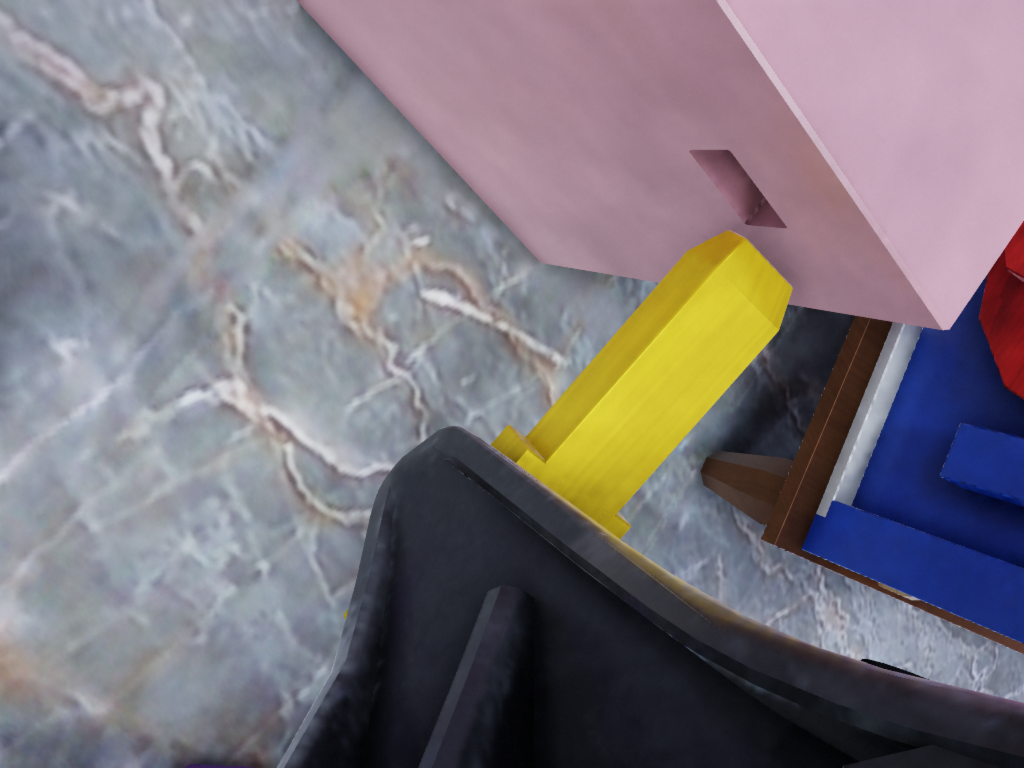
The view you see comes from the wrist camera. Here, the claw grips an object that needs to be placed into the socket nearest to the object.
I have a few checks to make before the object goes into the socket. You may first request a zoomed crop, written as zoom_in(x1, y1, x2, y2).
zoom_in(524, 80, 1024, 580)
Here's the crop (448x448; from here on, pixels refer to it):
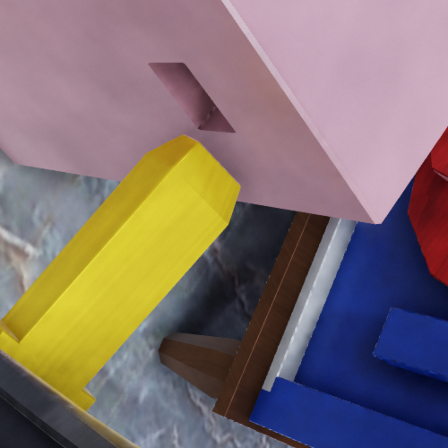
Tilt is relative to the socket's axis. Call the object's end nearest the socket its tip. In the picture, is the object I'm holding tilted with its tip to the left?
No
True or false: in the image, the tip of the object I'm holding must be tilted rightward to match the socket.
False
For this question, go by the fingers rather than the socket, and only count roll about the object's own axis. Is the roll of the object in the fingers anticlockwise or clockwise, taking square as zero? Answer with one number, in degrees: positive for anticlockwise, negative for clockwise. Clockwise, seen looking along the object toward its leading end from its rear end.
1
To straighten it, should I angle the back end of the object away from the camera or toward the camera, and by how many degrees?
Toward the camera, 15 degrees
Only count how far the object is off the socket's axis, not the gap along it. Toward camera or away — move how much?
2.9 mm away from the camera.
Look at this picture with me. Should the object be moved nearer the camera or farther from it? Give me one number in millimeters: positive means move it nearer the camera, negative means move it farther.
-2.9 mm
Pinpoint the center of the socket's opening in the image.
(191, 97)
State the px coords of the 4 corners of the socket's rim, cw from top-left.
(146, 62), (184, 62), (236, 133), (198, 129)
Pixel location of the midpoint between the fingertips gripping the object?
(43, 373)
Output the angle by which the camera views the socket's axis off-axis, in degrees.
64
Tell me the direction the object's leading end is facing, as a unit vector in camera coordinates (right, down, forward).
[0.65, -0.75, -0.08]
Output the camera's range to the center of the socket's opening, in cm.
13.9 cm
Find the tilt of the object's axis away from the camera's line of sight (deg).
81
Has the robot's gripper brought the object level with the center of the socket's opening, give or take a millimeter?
no
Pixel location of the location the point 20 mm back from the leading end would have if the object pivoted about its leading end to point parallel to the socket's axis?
(125, 278)
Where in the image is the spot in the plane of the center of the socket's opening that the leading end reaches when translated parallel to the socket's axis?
(241, 121)
